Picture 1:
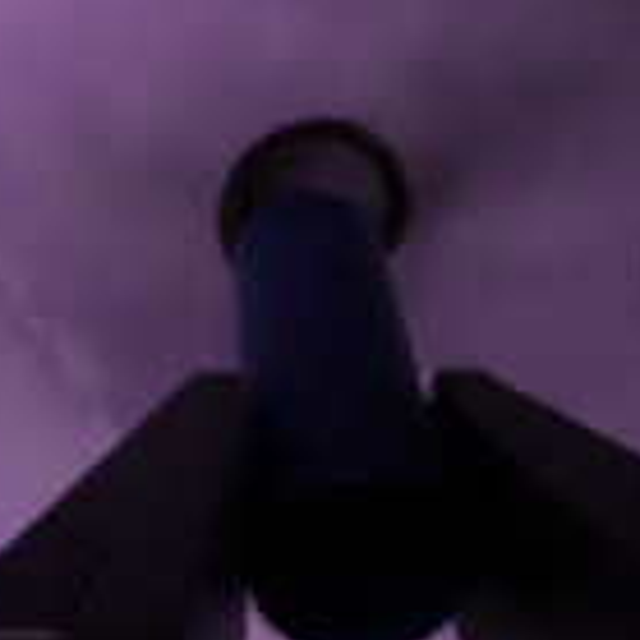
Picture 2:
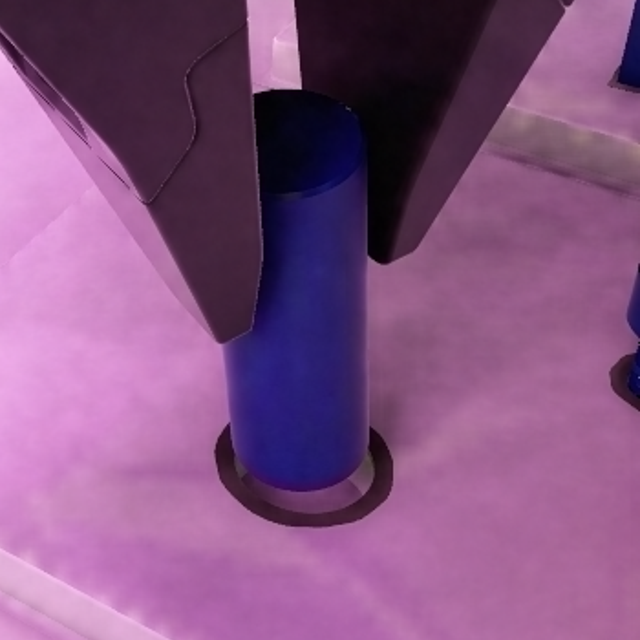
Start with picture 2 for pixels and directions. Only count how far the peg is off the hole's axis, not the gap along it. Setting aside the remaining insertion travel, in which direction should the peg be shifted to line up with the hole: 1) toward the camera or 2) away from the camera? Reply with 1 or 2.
2

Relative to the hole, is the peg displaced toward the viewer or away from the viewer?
Toward the viewer

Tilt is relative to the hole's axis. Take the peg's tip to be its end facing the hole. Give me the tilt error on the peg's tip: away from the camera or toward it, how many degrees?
Away from the camera, 10°

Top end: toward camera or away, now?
toward

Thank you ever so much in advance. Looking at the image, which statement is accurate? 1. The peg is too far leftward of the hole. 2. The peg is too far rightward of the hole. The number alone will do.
1

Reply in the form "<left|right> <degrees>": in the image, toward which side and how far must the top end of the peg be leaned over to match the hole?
right 5
